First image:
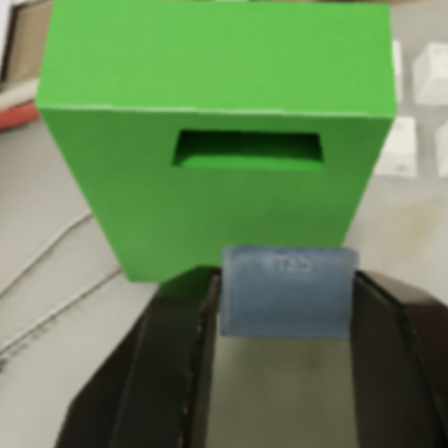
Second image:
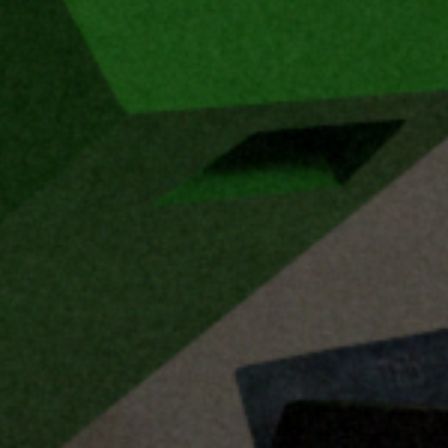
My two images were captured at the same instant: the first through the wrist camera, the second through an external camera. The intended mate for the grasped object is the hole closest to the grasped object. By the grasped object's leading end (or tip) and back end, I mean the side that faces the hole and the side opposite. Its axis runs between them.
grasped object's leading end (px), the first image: (291, 245)
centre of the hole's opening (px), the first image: (248, 150)
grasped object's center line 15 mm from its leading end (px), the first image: (290, 322)
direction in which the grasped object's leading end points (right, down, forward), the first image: [0.02, -1.00, 0.04]
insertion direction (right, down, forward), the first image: [0.04, -0.94, 0.34]
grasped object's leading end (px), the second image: (356, 341)
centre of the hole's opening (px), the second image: (290, 161)
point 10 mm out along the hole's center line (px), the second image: (342, 252)
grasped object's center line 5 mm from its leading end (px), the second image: (369, 392)
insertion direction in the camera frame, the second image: [-0.46, -0.84, 0.29]
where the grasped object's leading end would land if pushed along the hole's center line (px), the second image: (281, 208)
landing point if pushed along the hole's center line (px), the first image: (292, 178)
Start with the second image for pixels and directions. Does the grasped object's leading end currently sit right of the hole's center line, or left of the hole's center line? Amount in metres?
left, 0.0030 m
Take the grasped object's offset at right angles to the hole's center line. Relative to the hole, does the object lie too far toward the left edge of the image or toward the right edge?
It lies too far toward the left edge.
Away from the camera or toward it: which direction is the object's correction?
Toward the camera.
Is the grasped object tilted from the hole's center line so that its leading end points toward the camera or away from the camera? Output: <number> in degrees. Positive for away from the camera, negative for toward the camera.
-10
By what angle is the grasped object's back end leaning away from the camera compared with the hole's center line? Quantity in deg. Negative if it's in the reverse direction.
10
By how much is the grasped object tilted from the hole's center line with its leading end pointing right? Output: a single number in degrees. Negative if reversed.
15
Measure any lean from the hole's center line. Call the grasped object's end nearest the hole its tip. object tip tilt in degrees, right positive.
15
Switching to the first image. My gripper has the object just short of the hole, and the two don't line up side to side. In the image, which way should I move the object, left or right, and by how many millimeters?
Left, 8.5 mm
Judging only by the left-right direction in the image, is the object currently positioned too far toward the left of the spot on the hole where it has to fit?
No
